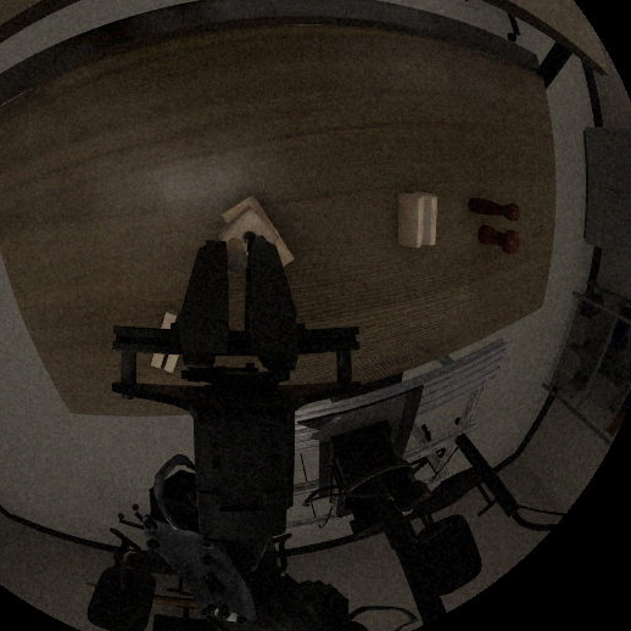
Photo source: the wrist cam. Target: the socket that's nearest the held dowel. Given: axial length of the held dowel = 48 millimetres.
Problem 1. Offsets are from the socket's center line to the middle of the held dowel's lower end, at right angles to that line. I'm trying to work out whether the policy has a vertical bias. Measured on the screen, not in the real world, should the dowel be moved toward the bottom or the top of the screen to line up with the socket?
Bottom

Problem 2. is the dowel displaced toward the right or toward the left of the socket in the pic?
toward the left

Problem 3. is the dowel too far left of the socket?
yes

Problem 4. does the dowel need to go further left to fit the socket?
no

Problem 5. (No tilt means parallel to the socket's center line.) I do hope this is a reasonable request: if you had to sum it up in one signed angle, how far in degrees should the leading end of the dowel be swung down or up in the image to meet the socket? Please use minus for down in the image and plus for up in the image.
+4°
